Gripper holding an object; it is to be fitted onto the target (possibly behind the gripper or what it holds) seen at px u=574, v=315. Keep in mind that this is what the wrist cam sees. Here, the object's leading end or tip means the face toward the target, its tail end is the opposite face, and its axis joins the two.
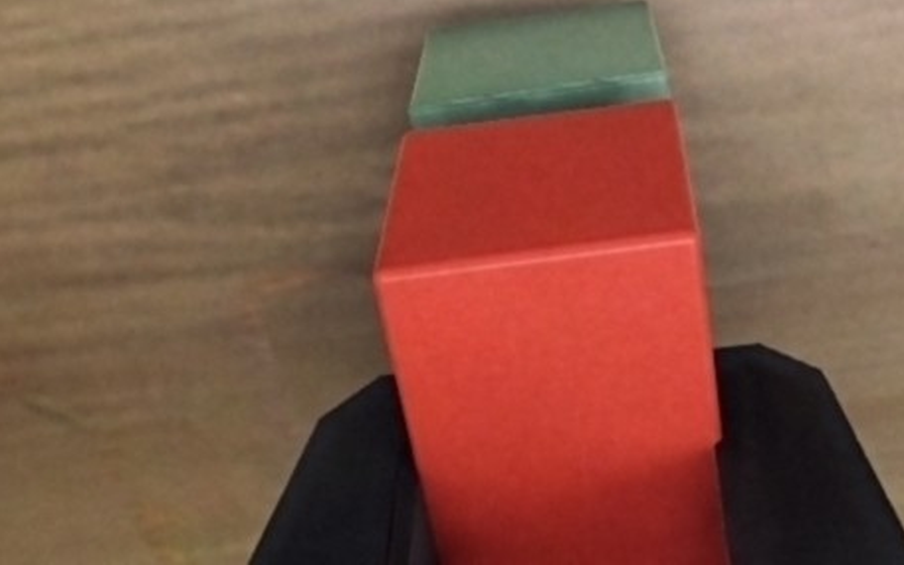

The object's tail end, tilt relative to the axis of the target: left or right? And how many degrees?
Left, 1°

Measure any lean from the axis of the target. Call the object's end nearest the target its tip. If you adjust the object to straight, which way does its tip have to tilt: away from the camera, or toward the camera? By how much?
Away from the camera, 5 degrees

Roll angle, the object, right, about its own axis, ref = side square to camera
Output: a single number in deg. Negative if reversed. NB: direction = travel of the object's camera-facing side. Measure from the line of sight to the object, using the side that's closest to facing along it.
-7

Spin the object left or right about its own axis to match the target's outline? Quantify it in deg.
0°

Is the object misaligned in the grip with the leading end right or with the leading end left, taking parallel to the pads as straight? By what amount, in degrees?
Left, 1°

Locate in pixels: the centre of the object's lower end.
[574, 339]

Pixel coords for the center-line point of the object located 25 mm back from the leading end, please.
[577, 481]

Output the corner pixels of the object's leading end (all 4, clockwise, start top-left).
[402, 129], [674, 94], [723, 520], [488, 550]

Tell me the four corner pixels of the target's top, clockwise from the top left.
[404, 105], [669, 67], [724, 502], [488, 536]

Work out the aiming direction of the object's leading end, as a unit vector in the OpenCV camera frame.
[-0.05, -0.42, 0.91]

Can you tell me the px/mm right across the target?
8.2

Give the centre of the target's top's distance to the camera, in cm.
17.4 cm

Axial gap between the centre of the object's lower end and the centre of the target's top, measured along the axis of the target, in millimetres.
5.7 mm

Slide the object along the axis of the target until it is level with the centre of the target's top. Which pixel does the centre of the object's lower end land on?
[573, 316]
